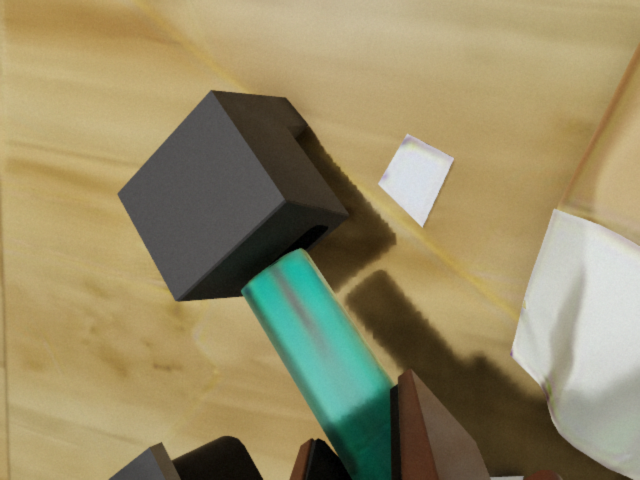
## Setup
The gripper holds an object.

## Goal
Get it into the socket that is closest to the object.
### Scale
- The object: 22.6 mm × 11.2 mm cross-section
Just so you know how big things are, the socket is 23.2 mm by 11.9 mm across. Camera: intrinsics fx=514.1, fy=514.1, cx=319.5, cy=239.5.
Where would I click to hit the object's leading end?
[272, 267]
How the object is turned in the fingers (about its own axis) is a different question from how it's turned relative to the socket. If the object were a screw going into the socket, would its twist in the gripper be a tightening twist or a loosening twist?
It would be a tightening twist of 12 degrees.
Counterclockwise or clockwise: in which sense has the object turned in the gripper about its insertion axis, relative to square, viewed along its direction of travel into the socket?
Clockwise
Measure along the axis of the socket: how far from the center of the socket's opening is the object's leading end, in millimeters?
3.2 mm
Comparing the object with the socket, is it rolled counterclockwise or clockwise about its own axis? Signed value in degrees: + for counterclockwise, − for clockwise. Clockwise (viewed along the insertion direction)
-17
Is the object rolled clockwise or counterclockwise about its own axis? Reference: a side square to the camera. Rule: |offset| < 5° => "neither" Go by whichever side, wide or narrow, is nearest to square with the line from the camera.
Counterclockwise
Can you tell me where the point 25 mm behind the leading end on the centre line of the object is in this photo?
[315, 337]
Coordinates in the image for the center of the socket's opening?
[297, 248]
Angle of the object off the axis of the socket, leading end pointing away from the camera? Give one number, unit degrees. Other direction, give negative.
1
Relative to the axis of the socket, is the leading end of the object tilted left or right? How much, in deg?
0°
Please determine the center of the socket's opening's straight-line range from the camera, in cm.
16.4 cm
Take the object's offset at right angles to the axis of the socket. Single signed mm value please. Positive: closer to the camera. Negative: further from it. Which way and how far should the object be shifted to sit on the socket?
-7.1
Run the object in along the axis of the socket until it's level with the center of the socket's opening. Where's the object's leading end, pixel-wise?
[266, 259]
